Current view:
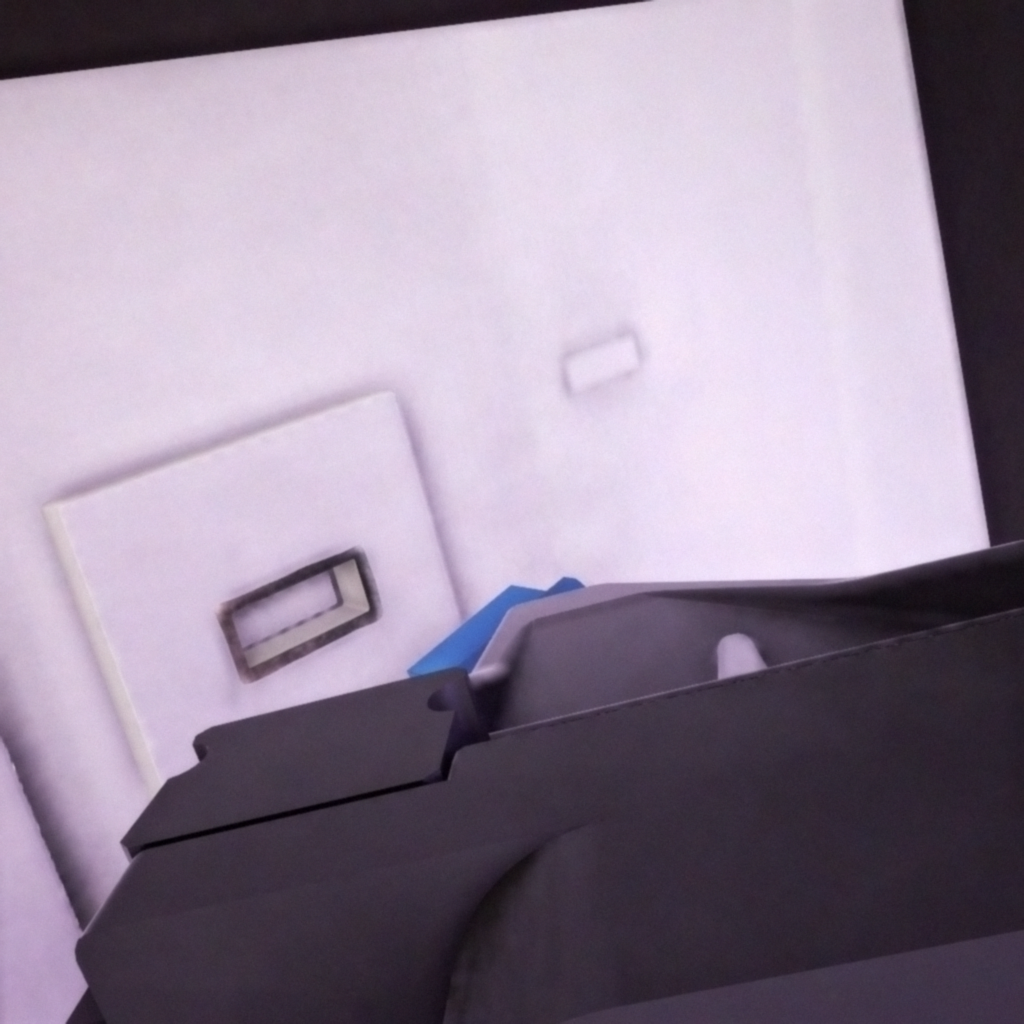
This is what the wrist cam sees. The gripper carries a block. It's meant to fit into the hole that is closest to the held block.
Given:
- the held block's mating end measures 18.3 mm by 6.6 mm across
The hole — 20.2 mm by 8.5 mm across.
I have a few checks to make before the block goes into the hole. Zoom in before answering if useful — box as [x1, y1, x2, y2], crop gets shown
[130, 350, 580, 800]
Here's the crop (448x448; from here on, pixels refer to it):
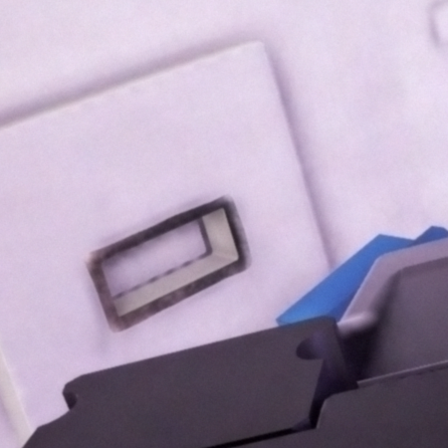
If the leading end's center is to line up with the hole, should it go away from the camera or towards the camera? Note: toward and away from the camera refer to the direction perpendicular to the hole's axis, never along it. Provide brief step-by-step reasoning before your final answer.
Leading end at [339, 296], hole at [173, 260]
Gap along the axis ≈ 26.9 mm
Pushed straight in, it lands at [231, 271]
Its miss has a component of 58.8 px away from the camera
Scale that way ≈ 6.22 px/mm
Offset = 58.8 / 6.22 = 9.5 mm
Final answer: towards
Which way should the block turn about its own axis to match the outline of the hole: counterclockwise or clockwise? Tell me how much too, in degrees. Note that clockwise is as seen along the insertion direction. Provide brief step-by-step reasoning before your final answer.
Across its leading end, its midline runs from [286, 341] to [389, 254]
Matched to the hole, that would run from [281, 328] to [394, 266]
So it's rolled about 11° counterclockwise
Final answer: clockwise, 11°
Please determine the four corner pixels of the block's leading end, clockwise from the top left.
[274, 319], [379, 233], [399, 275], [298, 362]
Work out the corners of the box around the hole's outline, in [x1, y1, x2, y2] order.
[99, 205, 242, 319]
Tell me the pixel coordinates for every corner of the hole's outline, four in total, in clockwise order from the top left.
[99, 262], [225, 205], [242, 259], [119, 319]
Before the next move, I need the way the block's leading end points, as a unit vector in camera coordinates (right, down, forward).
[-0.61, -0.05, 0.79]
